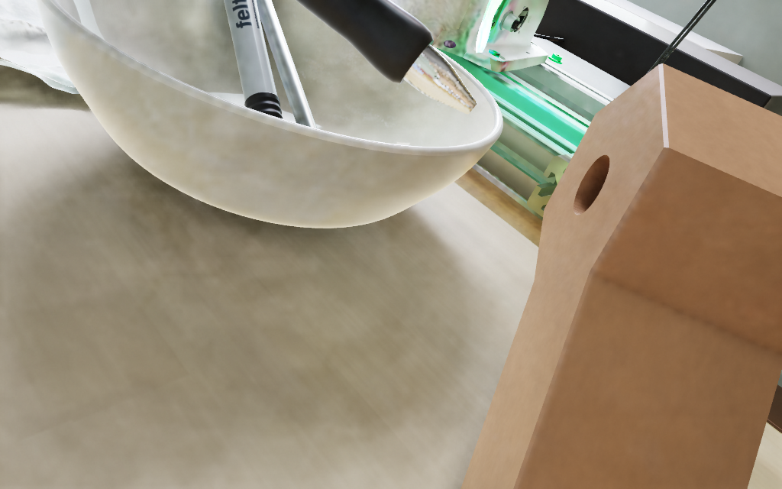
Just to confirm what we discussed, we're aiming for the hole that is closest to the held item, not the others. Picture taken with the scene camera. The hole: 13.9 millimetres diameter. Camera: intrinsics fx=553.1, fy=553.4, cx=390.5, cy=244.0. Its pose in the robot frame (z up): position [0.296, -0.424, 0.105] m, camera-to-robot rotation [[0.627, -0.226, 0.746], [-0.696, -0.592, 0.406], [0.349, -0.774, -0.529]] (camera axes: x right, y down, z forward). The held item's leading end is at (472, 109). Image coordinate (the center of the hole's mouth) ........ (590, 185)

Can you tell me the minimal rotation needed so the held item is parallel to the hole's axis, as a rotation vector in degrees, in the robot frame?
[-13, -8, 7]

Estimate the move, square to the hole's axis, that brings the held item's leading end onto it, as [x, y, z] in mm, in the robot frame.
[6.1, 3.7, -6.9]

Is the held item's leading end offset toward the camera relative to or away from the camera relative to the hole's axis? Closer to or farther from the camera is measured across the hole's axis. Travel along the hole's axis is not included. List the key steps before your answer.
Leading end at (472, 109), hole at (590, 185)
Gap along the axis ≈ 30.6 mm
Pushed straight in, it lands at (614, 170)
Its miss has a component of 14.6 px toward the camera
Scale that way ≈ 1.65 px/mm
Offset = 14.6 / 1.65 = 8.8 mm
Final answer: toward

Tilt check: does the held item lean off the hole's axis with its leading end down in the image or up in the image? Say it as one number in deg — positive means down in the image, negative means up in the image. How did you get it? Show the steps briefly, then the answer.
Leading end at (472, 109)
20 mm back along its center line: (392, 41)
If it were straight, that would be at (377, 67)
The difference has a component of 30.1 px up in the image
At about 5.44 px/mm, that's 30.1 / 5.44 = 5.5 mm
Its rear end leans asin(5.5 / 20) = 16° that way, so its leading end points down in the image
Final answer: 16
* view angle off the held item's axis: 88 degrees
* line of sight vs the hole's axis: 72 degrees
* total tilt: 16 degrees
